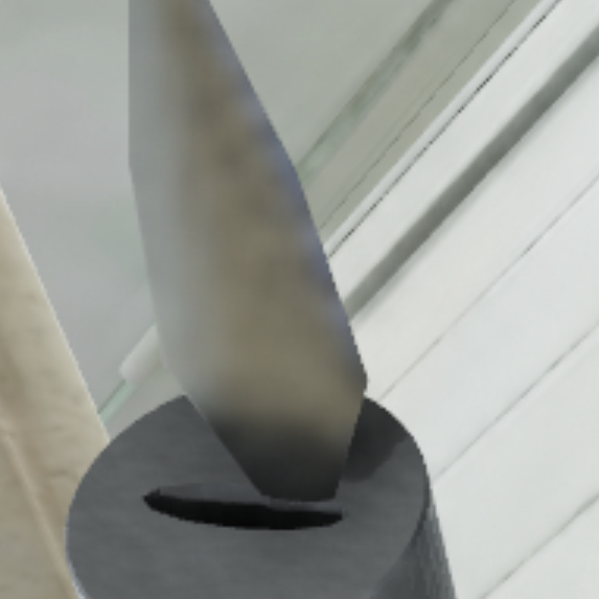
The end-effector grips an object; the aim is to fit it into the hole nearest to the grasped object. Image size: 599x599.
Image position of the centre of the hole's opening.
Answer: (244, 506)

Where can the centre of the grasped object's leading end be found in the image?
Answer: (296, 494)

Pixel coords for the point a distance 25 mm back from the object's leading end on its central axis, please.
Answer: (244, 291)

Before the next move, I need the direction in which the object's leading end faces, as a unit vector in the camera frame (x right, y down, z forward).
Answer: [0.17, 0.62, 0.76]

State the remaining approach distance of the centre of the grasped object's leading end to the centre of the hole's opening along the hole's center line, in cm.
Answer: 0.33 cm

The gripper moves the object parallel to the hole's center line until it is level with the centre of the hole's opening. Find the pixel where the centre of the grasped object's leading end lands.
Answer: (303, 519)

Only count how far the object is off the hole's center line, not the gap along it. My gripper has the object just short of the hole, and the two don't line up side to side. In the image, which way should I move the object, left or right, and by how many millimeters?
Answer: Left, 4.8 mm

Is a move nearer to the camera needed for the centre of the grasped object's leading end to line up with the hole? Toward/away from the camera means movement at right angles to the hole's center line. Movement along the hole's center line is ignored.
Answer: no

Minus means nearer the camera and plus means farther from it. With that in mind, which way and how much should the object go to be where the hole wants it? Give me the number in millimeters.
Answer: +3.6 mm

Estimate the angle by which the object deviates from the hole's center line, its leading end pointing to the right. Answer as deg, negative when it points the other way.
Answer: -1

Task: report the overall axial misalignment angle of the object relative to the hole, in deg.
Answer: 1
